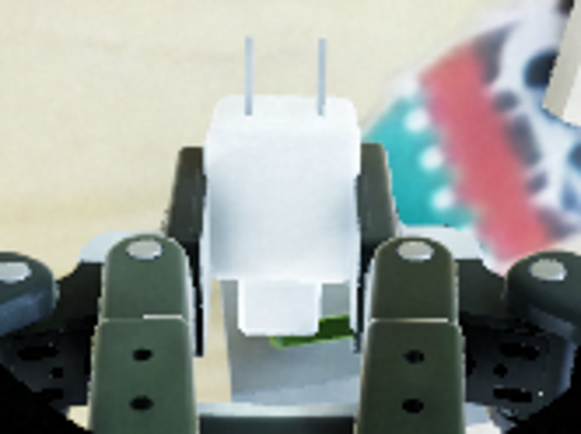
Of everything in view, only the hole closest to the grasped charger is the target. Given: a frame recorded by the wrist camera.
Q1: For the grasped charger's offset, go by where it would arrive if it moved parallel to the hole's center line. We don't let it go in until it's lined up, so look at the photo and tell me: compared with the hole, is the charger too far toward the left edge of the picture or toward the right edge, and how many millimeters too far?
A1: Toward the left edge, 7 mm

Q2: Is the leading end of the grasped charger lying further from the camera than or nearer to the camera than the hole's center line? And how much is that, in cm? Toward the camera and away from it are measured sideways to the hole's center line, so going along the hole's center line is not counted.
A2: nearer, 0.6 cm

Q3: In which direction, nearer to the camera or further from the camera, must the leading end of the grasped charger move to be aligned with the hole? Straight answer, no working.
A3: further

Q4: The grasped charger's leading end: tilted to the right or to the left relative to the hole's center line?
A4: left

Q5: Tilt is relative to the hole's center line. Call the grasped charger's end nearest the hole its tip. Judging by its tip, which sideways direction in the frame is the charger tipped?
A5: Left

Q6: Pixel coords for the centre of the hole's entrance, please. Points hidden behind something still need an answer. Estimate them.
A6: [315, 330]

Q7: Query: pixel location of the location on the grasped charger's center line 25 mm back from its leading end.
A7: [282, 206]

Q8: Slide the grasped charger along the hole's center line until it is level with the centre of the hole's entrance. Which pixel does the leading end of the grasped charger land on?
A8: [280, 349]
